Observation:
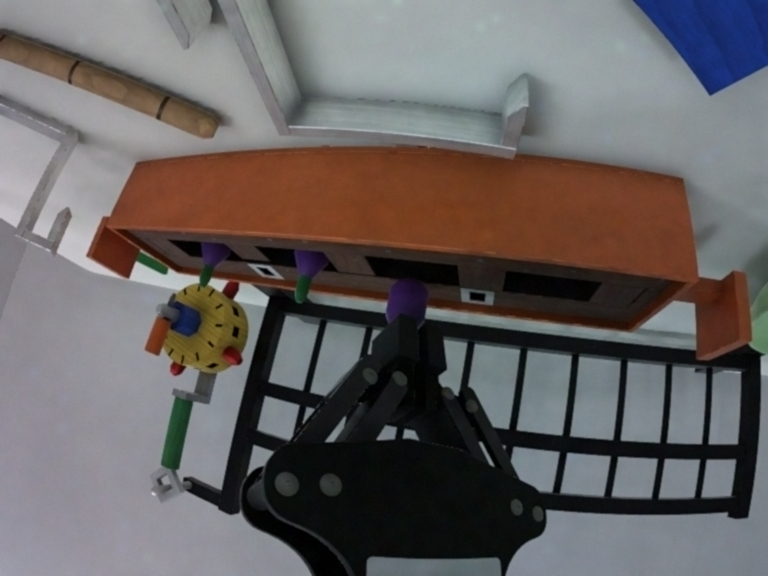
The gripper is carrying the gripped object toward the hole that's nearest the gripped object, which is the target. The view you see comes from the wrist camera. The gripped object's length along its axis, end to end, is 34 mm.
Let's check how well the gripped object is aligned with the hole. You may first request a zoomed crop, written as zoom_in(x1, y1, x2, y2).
zoom_in(310, 220, 510, 420)
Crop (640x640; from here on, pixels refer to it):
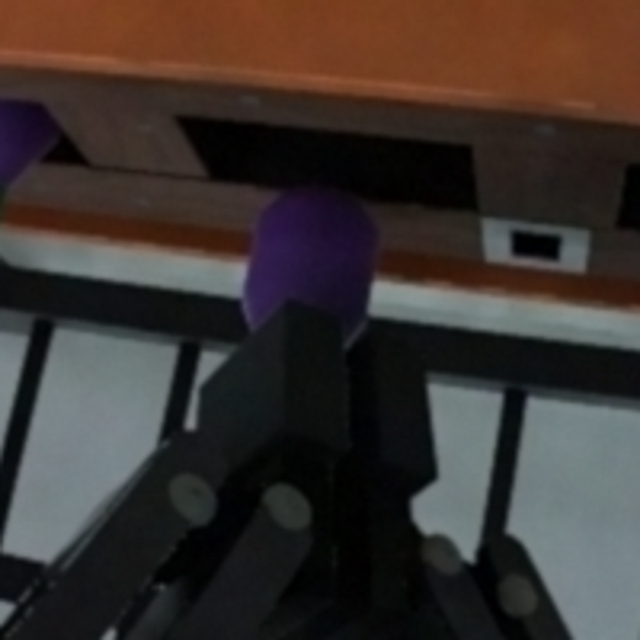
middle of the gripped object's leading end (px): (324, 205)
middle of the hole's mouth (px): (328, 166)
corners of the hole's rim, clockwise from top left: (162, 112), (474, 144), (481, 216), (206, 184)
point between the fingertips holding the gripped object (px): (310, 351)
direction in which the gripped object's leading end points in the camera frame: [0.20, -0.88, 0.43]
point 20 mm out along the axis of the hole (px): (297, 322)
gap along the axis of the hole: 3.9 mm
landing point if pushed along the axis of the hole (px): (330, 175)

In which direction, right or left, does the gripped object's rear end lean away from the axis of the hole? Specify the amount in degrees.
0°

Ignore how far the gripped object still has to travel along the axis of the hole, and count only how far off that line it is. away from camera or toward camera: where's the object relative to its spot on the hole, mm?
away from camera, 3.1 mm

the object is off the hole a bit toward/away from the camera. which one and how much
away, 3.1 mm

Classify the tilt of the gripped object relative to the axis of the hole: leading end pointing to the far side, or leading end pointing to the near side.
far side

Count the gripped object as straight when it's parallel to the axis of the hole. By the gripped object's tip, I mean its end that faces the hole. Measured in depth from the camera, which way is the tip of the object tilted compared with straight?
Away from the camera
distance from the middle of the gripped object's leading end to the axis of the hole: 3.1 mm
